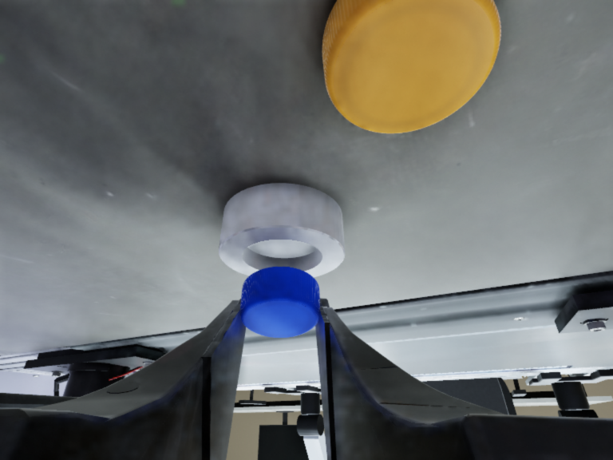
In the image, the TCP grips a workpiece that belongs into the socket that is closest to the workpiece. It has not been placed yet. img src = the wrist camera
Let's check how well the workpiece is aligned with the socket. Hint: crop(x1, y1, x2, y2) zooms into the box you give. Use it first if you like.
crop(220, 220, 360, 360)
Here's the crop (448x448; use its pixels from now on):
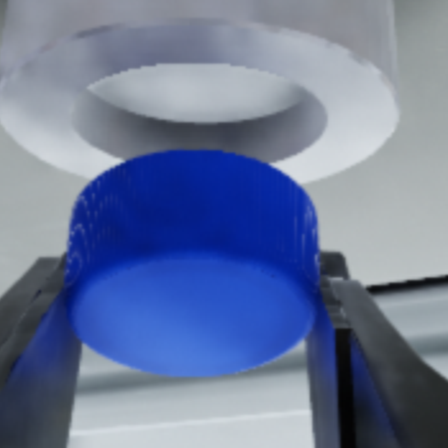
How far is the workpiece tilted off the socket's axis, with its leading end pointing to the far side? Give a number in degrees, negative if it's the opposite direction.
16
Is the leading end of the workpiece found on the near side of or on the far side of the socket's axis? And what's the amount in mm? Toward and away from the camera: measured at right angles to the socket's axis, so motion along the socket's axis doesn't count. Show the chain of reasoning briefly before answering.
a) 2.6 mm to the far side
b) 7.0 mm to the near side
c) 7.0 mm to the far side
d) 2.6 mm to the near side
Leading end at [194, 226], socket at [199, 122]
Gap along the axis ≈ 15.8 mm
Pushed straight in, it lands at [198, 114]
Its miss has a component of 8.1 px to the near side
Scale that way ≈ 3.15 px/mm
Offset = 8.1 / 3.15 = 2.6 mm
So: d
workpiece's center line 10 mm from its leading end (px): [192, 295]
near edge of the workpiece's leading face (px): [197, 148]
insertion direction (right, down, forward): [-0.01, -0.87, 0.50]
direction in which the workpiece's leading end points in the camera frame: [-0.03, -0.70, 0.71]
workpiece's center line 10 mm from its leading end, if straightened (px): [192, 305]
